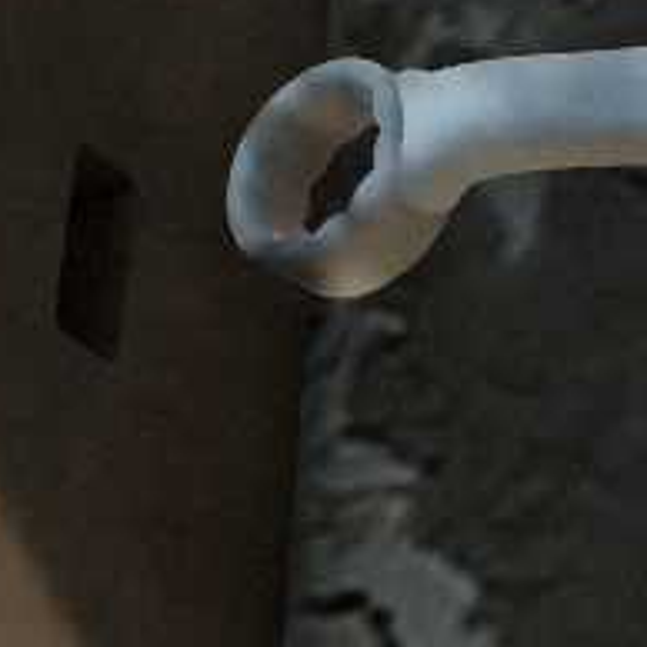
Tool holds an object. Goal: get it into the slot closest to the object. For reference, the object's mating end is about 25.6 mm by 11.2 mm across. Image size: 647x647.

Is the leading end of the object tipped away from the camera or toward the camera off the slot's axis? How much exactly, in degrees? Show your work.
If it were straight, the object would be seen about 58° from end-on
It's seen about 55° from end-on
Its rear end leans 58 - 55 = 3° toward the camera, so its leading end points away from the camera
=> Away, 3°
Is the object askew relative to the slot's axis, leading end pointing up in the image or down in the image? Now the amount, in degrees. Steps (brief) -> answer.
Leading end at (253, 217)
30 mm back along its center line: (469, 121)
If it were straight, that would be at (488, 149)
The difference has a component of 32.3 px up in the image
At about 9.41 px/mm, that's 32.3 / 9.41 = 3.4 mm
Its rear end leans asin(3.4 / 30) = 7° that way, so its leading end points down in the image
=> Down, 7°
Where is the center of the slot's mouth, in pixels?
(97, 252)
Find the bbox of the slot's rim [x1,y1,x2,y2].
[53, 138, 138, 369]
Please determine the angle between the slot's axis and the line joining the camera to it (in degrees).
54°
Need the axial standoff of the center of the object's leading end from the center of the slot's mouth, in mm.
20.9 mm
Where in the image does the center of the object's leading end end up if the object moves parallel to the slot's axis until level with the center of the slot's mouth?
(111, 258)
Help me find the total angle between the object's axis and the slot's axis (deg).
7°
